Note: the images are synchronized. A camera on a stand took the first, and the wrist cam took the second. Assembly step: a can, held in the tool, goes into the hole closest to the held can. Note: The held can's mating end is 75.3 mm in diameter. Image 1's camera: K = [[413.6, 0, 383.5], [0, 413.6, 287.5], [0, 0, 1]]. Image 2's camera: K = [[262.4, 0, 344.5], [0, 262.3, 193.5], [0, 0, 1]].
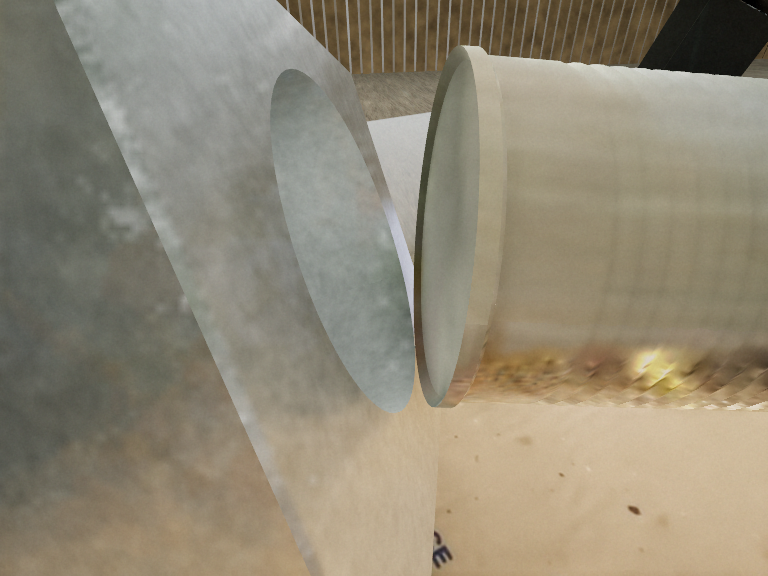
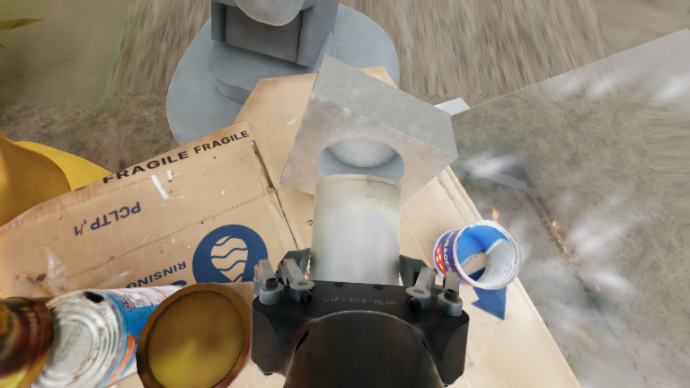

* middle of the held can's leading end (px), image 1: (433, 234)
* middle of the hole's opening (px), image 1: (363, 242)
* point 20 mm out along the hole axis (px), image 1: (446, 215)
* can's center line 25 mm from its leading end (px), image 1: (542, 240)
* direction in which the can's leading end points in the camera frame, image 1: [-1.00, -0.05, -0.04]
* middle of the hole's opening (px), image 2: (360, 169)
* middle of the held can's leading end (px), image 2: (357, 185)
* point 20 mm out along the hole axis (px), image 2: (358, 187)
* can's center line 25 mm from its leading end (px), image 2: (355, 214)
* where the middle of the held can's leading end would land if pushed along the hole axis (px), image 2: (359, 172)
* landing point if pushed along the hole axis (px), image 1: (367, 255)
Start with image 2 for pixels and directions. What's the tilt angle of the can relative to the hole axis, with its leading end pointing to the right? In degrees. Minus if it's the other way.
-2
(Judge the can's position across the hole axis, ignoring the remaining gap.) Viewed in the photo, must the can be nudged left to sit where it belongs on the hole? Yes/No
No
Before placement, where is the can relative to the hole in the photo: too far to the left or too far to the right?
It's too far to the left.
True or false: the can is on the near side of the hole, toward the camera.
False
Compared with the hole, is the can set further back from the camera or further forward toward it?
Further back
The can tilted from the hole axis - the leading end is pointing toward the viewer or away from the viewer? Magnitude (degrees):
25° toward
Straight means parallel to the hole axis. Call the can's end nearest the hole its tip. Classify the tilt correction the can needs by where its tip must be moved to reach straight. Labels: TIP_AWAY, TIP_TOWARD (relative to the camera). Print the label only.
TIP_AWAY
